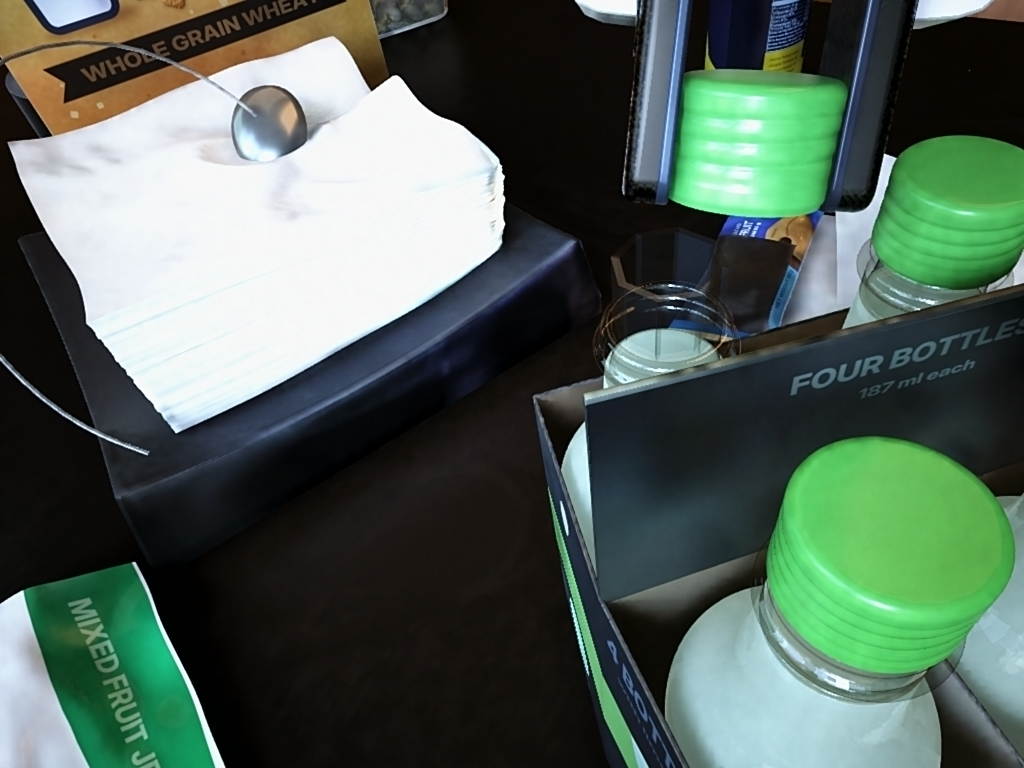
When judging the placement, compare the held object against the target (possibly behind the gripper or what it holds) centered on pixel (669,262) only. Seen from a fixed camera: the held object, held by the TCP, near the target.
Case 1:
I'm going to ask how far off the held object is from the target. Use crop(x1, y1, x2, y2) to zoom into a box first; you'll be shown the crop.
crop(500, 60, 900, 460)
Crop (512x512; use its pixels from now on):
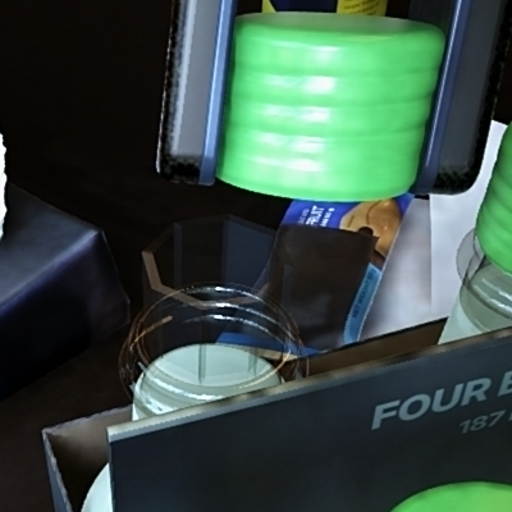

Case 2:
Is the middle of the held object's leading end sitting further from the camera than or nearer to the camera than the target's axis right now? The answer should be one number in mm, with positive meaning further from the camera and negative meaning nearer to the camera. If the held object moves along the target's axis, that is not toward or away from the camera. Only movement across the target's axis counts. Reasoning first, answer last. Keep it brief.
Leading end at (308, 174), target at (216, 259)
Gap along the axis ≈ 12.0 mm
Pushed straight on, it lands at (298, 250)
Its miss has a component of 12.2 px further from the camera
Scale that way ≈ 4.73 px/mm
Offset = 12.2 / 4.73 = 2.6 mm
Answer: +2.6

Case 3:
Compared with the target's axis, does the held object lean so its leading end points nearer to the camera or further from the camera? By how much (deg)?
nearer, 21 degrees

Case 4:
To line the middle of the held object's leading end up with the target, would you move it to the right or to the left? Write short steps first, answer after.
Leading end at (308, 174), target at (216, 259)
Gap along the axis ≈ 12.0 mm
Pushed straight on, it lands at (298, 250)
Its miss has a component of 80.5 px to the right
Scale that way ≈ 7.62 px/mm
Offset = 80.5 / 7.62 = 10.6 mm
Answer: left

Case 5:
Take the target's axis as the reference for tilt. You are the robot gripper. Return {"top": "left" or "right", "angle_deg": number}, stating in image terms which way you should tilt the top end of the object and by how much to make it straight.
{"top": "left", "angle_deg": 3}

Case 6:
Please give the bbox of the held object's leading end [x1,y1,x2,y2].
[204, 151, 416, 203]

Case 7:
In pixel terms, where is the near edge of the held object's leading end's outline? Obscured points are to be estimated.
(312, 201)

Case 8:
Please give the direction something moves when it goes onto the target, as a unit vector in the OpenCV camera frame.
[0.12, 0.66, 0.74]

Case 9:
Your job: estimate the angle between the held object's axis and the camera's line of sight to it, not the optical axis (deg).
77 degrees

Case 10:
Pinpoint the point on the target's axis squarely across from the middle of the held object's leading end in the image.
(220, 184)

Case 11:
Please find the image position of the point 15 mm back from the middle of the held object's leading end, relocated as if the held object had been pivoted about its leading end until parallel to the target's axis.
(322, 61)
